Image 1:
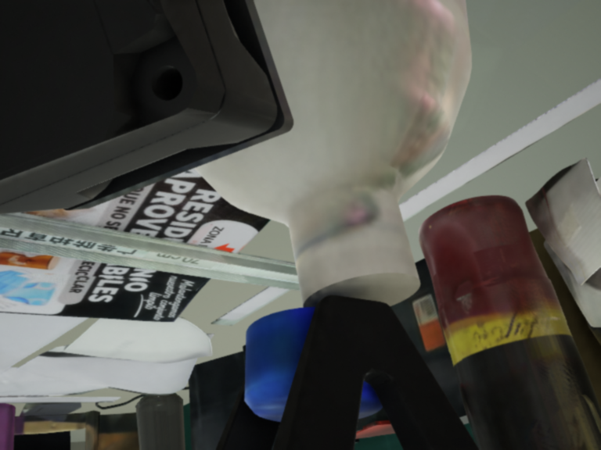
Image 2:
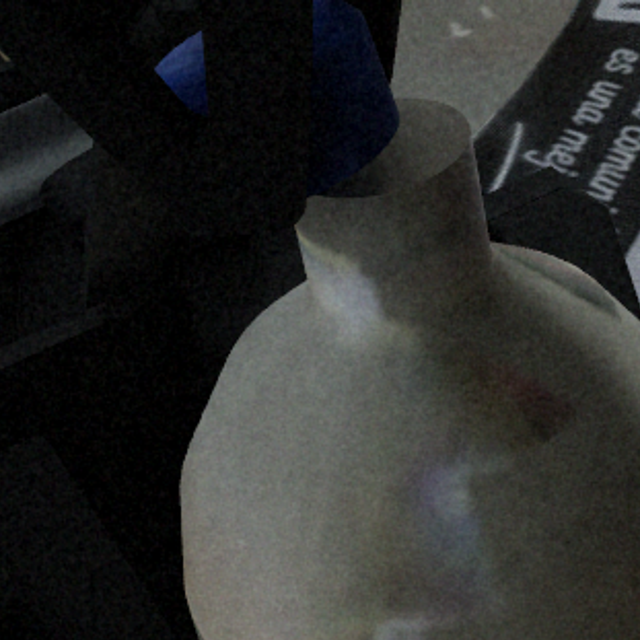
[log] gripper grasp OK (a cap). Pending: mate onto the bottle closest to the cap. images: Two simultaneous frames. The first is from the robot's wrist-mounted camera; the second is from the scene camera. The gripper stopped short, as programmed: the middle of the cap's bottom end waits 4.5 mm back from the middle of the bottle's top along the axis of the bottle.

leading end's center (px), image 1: (314, 334)
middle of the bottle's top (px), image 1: (361, 296)
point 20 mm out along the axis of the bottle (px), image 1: (384, 396)
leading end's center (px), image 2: (290, 153)
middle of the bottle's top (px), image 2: (374, 146)
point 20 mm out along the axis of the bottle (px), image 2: (345, 3)
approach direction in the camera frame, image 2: [0.24, 0.80, 0.56]
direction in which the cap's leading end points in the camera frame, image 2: [0.38, 0.80, 0.46]
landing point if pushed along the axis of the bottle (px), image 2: (297, 184)
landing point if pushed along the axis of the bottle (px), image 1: (310, 313)
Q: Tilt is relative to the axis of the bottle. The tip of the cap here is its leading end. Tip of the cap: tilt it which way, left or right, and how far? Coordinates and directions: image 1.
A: 8° to the left
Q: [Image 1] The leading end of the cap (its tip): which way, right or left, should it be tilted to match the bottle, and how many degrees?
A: Left, 8°
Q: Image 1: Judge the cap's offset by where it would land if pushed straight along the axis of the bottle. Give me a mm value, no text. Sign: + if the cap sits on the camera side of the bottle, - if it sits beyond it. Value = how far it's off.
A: -4
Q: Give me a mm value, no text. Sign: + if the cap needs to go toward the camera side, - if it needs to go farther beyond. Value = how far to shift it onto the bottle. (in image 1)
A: 4
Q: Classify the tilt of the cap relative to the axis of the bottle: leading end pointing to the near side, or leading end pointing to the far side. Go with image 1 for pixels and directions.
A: far side
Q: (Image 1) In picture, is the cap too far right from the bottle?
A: No
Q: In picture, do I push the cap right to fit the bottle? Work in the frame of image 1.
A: Yes
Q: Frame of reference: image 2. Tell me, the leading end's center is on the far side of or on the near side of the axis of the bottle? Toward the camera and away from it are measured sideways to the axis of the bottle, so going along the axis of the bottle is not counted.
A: near side
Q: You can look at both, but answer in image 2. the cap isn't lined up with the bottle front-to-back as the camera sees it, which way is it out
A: forward, toward the camera
